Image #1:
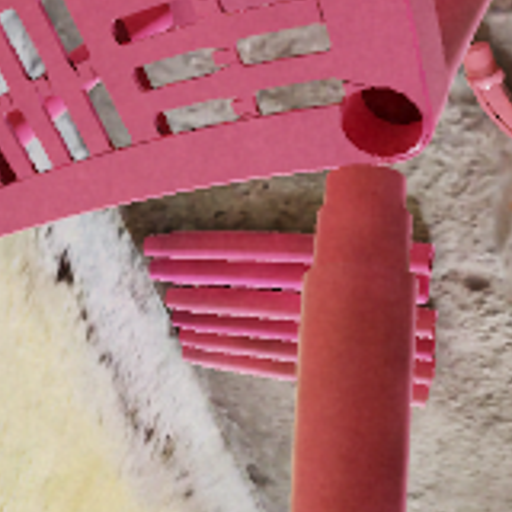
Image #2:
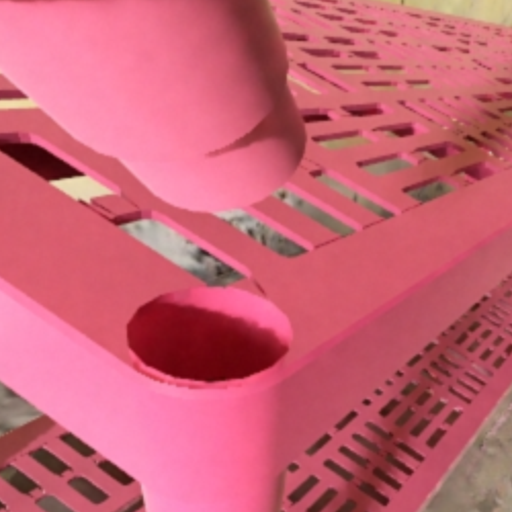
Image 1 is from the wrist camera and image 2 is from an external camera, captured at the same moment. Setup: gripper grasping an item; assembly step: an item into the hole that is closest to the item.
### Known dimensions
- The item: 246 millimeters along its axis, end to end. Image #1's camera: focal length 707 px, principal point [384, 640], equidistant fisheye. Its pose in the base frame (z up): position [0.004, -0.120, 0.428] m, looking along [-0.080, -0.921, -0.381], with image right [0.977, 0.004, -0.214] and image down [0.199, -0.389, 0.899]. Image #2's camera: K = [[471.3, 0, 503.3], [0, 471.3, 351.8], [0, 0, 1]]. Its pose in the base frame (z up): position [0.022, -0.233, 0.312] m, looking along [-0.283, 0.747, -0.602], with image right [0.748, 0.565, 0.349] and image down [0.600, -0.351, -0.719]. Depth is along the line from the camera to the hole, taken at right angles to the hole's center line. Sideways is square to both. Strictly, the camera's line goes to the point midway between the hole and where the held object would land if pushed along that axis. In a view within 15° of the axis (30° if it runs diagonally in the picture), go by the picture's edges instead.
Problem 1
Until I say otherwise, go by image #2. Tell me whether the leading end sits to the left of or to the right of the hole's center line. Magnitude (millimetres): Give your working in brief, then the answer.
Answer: Leading end at [222, 142], hole at [215, 330]
Gap along the axis ≈ 30.8 mm
Pushed straight in, it lands at [224, 346]
Its miss has a component of 8.3 px to the right
Scale that way ≈ 7.75 px/mm
Offset = 8.3 / 7.75 = 1.1 mm
=> Right, 1.1 mm
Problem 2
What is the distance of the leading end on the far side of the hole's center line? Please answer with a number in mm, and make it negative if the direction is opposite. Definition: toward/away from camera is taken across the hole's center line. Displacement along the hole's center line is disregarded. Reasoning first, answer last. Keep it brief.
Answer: Image #2: leading end at [222, 142], hole at [215, 330]
Image #1: leading end at [366, 180], hole at [381, 122]
Let g be the gap along the axis, d the offset away from image #2's camera, and s the offset to the right in image #2
s ≈ 1.1 mm
In image #2 it looks 20.7 mm out along the axis: 0.74 g + 0.67 d - 0.01 s = 20.7
In image #1 it looks 3.5 mm across the axis (right is positive): -1.0 d + 0.08 s = 3.5
Solving: g = 31.1 mm, d = -3.4 mm
=> -3.4
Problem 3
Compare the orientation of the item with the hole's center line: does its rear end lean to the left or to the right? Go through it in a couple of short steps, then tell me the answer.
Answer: Leading end at [222, 142]
10 mm back along its center line: [166, 60]
If it were straight, that would be at [221, 40]
The difference has a component of 56.9 px to the left
At about 13.26 px/mm, that's 56.9 / 13.26 = 4.3 mm
Its rear end leans asin(4.3 / 10) = 25° that way, so its leading end points to the right
=> Left
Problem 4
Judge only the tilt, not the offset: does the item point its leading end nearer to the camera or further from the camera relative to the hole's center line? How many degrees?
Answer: Further, 25°
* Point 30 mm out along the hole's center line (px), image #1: [352, 175]
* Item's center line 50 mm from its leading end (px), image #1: [354, 392]
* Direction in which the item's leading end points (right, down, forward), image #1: [0.05, -0.98, -0.20]
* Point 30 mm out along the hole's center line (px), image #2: [210, 134]
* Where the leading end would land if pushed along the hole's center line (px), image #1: [395, 126]
